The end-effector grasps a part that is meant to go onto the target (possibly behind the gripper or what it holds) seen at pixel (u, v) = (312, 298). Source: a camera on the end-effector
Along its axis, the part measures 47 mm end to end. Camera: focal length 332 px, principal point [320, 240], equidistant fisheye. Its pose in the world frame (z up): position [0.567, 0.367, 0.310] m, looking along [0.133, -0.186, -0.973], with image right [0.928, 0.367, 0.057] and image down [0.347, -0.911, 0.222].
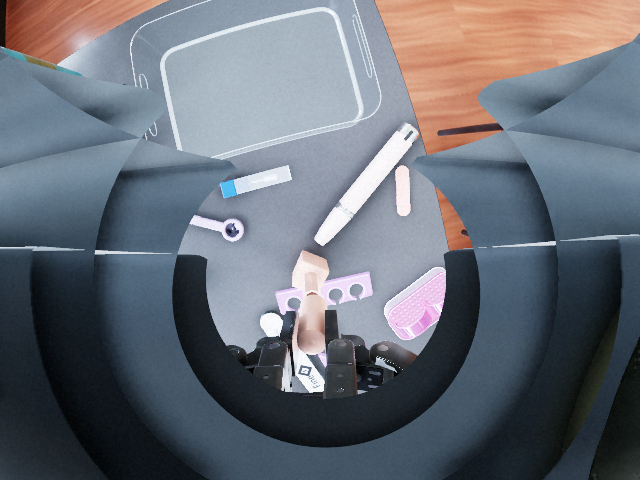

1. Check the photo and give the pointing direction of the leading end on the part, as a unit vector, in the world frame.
[0.06, 0.02, -1.00]
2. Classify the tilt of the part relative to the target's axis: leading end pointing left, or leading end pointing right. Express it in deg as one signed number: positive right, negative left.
4
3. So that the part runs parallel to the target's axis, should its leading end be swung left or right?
left
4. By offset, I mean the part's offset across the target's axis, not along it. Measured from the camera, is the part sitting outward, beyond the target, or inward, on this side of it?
Inward
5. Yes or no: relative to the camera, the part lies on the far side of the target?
No
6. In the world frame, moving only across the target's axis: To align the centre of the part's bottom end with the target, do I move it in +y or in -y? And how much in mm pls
-y, 4.1 mm
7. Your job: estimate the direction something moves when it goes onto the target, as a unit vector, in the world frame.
[0.00, 0.00, -1.00]
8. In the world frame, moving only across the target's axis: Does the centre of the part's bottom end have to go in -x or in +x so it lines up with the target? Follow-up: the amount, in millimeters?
+x, 1.5 mm
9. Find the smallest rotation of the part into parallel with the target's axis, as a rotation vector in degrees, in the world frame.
[-1, 3, 0]
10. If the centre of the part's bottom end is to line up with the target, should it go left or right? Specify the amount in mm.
left, 0.4 mm
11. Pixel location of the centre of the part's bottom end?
[313, 306]
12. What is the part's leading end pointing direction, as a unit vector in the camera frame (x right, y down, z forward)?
[0.01, -0.22, 0.97]
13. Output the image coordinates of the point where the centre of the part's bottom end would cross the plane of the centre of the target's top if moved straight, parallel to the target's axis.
[312, 293]
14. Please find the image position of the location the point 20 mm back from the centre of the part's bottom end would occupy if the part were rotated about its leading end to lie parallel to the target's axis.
[315, 320]
